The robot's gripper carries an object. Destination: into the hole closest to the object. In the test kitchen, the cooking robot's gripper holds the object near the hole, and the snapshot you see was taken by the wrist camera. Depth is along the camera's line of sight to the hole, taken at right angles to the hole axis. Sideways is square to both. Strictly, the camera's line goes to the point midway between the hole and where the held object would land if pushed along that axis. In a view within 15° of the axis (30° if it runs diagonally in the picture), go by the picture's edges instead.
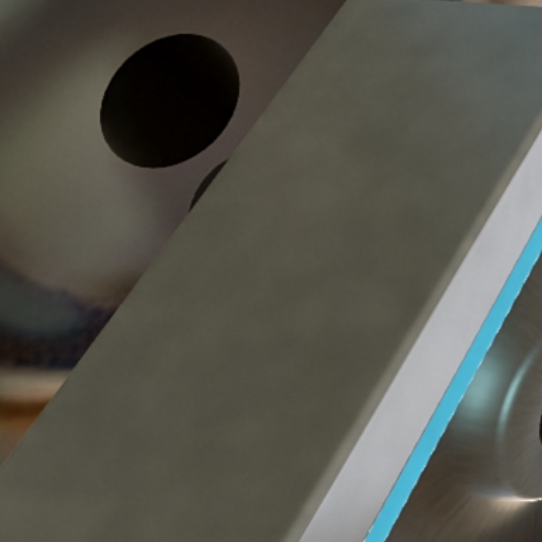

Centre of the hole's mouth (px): [171, 103]
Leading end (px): [231, 208]
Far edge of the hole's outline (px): [208, 147]
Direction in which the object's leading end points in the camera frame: [-0.63, -0.35, 0.70]
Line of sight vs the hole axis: 39°
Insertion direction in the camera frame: [-0.47, -0.56, 0.68]
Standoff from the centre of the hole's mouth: 25.6 mm
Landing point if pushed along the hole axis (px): [149, 107]
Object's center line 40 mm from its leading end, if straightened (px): [408, 423]

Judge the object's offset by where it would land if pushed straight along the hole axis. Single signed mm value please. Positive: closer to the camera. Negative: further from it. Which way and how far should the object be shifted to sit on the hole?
-1.8

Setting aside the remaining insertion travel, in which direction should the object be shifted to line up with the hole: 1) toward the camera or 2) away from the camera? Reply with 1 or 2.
2

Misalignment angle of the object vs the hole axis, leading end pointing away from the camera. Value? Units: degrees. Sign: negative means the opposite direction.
+3

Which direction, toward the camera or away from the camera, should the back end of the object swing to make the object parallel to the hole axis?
Away

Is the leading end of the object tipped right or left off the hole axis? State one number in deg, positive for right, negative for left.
-15
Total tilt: 15°
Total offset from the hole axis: 3.3 mm
